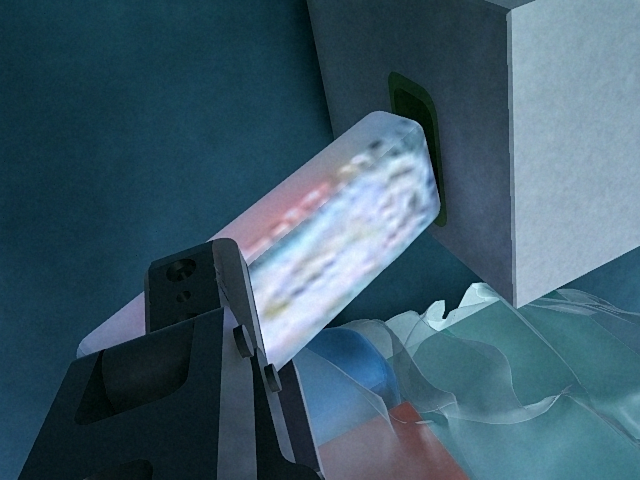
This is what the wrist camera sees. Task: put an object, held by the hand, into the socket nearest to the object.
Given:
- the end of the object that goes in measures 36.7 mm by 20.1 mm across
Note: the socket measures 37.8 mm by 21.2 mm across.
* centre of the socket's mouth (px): (417, 152)
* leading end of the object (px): (413, 158)
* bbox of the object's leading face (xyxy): [384, 109, 443, 204]
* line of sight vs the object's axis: 58 degrees
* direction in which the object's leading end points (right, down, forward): [0.70, -0.61, 0.37]
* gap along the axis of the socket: 4.5 mm
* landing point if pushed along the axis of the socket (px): (427, 153)

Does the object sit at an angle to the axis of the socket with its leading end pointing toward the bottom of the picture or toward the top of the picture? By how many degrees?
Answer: up, 15 degrees

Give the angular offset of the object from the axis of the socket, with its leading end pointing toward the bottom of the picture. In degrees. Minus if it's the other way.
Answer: -15

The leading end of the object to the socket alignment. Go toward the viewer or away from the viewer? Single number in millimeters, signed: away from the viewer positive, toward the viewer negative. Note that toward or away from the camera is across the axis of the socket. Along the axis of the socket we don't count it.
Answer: 5.9

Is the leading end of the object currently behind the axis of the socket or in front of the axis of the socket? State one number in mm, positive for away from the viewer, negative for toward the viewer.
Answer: -5.9

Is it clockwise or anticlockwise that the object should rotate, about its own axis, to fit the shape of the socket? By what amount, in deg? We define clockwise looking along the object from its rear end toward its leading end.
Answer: anticlockwise, 1 degree

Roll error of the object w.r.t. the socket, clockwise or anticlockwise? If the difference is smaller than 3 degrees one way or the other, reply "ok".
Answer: ok

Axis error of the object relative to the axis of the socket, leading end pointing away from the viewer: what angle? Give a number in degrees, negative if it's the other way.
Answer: 10
